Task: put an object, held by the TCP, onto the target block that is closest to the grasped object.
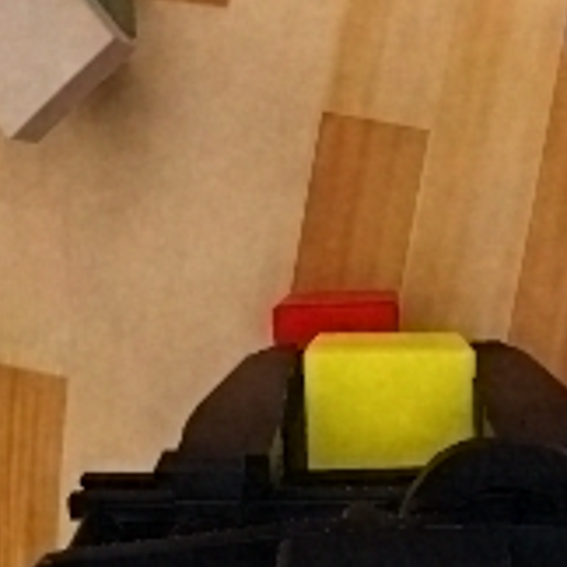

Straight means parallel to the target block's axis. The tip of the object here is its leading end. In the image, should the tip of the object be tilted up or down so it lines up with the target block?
up
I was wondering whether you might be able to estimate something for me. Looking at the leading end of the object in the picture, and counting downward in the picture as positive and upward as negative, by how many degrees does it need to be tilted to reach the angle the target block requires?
-4°
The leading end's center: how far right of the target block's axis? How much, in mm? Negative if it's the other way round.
12.0
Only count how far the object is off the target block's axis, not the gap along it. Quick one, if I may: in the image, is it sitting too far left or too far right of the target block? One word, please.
right
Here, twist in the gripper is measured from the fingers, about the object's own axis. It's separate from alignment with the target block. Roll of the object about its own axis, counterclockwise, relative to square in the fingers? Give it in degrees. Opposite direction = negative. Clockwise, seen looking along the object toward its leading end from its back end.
-2
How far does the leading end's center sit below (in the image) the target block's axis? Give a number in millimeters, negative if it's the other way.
2.9
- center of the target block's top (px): (337, 365)
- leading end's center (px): (388, 403)
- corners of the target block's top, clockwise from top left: (271, 306), (397, 301), (402, 423), (278, 427)
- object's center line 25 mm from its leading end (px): (390, 427)
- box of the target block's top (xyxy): [271, 301, 402, 427]
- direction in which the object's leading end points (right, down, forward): [-0.08, -0.07, 0.99]
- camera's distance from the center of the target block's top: 20.7 cm
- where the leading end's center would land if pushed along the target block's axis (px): (388, 377)
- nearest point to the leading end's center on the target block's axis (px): (330, 390)
